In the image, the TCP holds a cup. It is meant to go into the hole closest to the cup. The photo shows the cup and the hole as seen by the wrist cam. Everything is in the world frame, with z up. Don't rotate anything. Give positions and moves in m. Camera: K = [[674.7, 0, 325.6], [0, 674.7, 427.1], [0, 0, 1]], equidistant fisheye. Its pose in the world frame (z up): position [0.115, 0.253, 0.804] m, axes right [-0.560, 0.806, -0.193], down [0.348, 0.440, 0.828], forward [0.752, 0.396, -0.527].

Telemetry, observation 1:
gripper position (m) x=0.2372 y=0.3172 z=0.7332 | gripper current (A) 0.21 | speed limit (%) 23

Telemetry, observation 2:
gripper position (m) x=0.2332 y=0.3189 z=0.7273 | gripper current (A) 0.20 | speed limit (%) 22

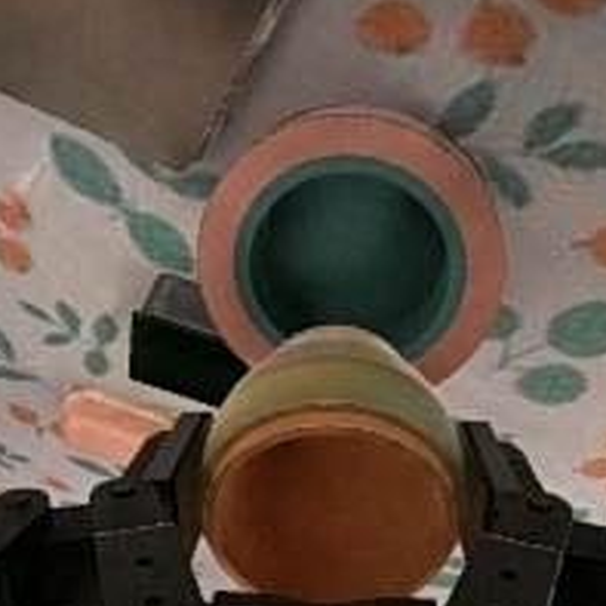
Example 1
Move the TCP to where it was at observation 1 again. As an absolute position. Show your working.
Now at x=0.2332 y=0.3189 z=0.7273
Move by x=0.0040 y=-0.0017 z=0.0059
x: 0.2332 + 0.0040 = 0.2372
y: 0.3189 - 0.0017 = 0.3172
z: 0.7273 + 0.0059 = 0.7332
So: x=0.2372 y=0.3172 z=0.7332
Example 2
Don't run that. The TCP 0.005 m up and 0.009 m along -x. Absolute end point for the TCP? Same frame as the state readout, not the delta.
x=0.2242 y=0.3189 z=0.7323
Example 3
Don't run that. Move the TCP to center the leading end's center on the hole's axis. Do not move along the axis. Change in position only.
x=-0.0173 y=-0.0143 z=-0.0104
